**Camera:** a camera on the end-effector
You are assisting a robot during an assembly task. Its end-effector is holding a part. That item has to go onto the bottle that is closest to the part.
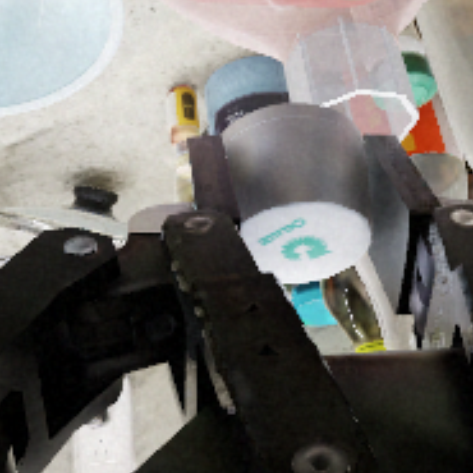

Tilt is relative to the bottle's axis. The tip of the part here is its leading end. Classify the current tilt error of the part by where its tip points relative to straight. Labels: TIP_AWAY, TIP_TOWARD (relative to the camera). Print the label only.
TIP_AWAY

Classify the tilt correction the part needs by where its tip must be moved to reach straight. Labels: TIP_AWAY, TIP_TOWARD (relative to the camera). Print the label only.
TIP_TOWARD

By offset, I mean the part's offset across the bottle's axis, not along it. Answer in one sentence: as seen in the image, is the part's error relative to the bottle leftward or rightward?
Its error is leftward.
